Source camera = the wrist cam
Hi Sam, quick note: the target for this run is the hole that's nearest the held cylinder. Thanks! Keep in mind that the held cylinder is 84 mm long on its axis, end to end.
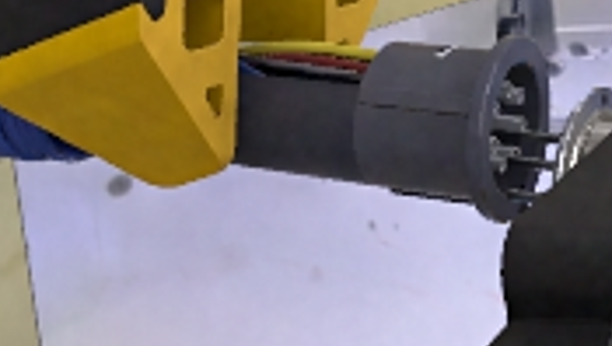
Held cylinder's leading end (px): (524, 170)
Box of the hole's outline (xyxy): [491, 62, 541, 195]
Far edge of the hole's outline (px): (540, 131)
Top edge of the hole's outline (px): (525, 62)
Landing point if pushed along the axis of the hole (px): (516, 169)
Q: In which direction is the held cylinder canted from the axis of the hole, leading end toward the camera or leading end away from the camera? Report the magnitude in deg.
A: Away, 7°
